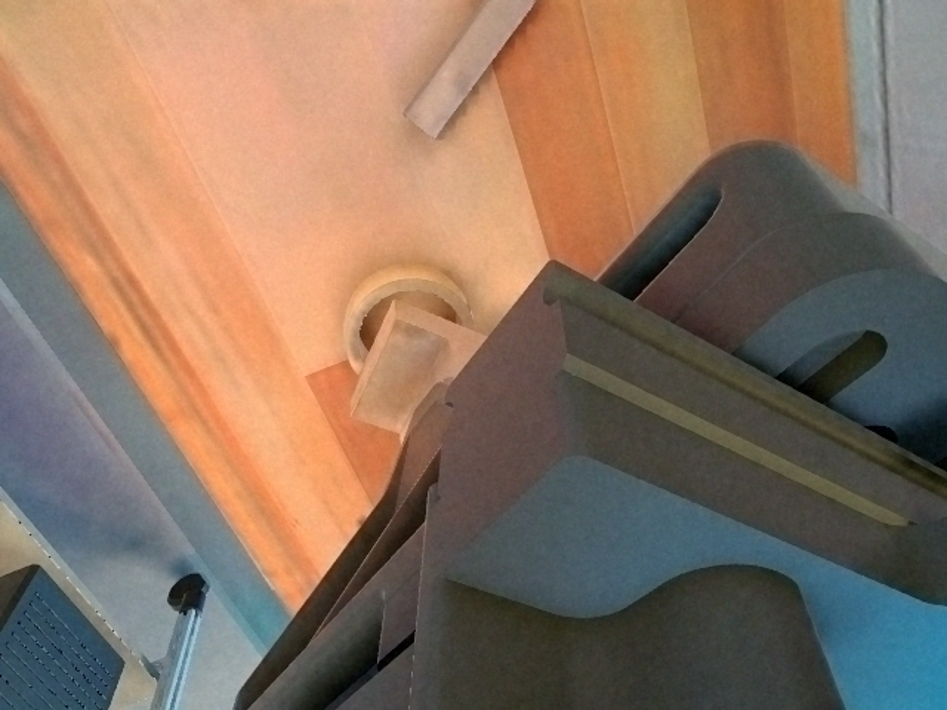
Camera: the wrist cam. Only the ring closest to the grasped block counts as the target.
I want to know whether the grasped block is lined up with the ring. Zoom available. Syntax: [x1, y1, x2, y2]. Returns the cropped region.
[250, 230, 540, 520]
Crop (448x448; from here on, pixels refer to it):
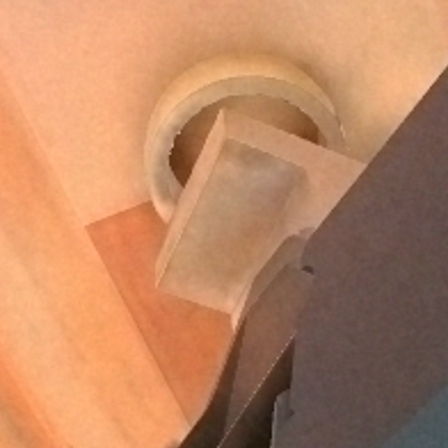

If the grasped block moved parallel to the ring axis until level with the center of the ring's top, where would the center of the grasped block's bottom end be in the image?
[251, 158]

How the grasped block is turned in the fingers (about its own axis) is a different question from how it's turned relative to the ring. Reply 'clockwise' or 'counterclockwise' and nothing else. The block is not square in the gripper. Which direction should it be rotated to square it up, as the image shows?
clockwise

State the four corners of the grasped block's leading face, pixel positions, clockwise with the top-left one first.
[221, 105], [371, 165], [301, 300], [155, 249]

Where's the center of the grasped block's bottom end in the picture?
[263, 207]

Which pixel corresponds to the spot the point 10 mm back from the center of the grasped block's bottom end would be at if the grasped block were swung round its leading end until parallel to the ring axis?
[269, 232]

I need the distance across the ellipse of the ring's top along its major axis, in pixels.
204

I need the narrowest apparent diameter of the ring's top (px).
185

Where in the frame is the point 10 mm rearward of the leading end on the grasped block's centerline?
[268, 232]

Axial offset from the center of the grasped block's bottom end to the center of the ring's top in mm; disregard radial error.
23.3 mm

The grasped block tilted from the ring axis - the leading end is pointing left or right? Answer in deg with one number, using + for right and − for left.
1

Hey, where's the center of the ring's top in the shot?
[249, 172]

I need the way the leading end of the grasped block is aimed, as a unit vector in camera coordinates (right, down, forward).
[-0.15, -0.40, 0.90]

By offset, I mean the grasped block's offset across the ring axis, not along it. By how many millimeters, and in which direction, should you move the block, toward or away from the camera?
2.8 mm away from the camera
